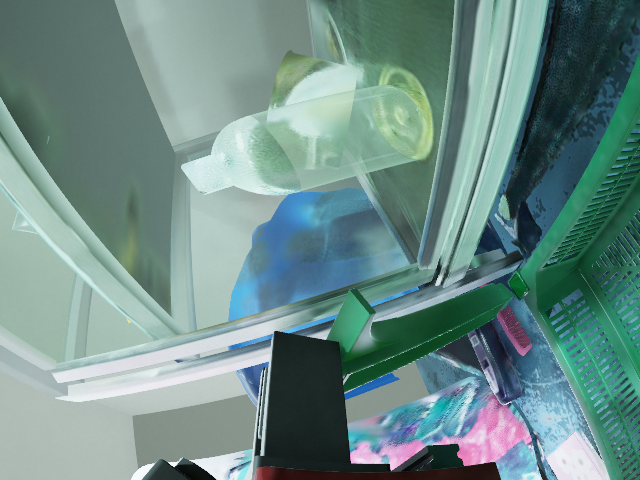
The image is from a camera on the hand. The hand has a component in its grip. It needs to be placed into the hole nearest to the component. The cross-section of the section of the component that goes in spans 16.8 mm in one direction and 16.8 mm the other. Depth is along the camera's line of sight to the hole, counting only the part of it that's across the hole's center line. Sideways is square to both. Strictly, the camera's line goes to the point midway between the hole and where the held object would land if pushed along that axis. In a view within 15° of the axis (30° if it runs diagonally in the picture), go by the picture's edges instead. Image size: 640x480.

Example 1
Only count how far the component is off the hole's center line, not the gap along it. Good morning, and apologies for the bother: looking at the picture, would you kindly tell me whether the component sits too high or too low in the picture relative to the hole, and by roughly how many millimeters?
Too low, by 1.6 mm
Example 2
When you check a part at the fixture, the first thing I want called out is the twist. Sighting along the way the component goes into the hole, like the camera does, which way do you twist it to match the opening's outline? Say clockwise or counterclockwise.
clockwise
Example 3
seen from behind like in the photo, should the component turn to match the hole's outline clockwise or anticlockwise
clockwise
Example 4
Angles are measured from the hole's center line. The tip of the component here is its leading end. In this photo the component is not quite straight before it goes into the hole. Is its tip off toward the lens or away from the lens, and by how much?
Away from the lens, 31°
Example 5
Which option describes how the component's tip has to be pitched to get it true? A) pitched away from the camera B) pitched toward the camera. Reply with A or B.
B
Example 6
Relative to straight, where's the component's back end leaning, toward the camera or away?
It's leaning toward the camera.
